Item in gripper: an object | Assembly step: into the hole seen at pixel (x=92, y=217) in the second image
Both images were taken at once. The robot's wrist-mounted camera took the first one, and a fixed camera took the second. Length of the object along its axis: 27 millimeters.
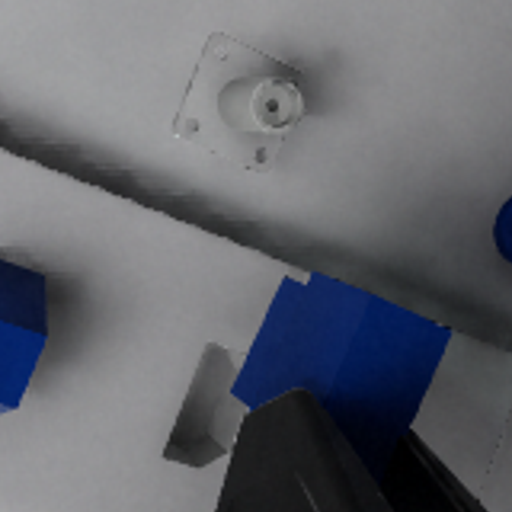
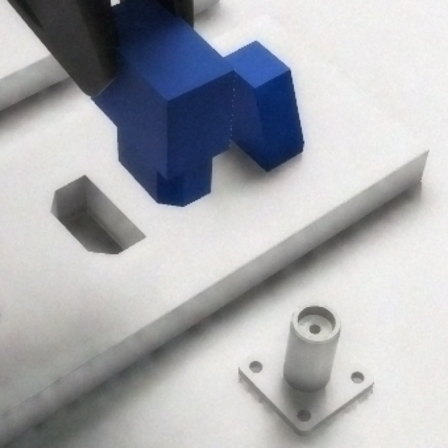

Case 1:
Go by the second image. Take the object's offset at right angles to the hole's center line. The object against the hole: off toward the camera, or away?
toward the camera
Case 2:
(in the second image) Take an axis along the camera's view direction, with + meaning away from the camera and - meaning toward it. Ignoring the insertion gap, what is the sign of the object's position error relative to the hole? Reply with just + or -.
-
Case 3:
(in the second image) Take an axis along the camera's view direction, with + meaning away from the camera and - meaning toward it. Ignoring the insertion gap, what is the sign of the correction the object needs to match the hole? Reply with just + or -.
+
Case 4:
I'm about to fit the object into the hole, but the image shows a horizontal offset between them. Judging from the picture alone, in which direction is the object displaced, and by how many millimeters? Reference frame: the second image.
Right, 11 mm.
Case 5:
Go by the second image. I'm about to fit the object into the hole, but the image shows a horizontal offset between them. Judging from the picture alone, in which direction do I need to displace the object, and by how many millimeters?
Left, 11 mm.
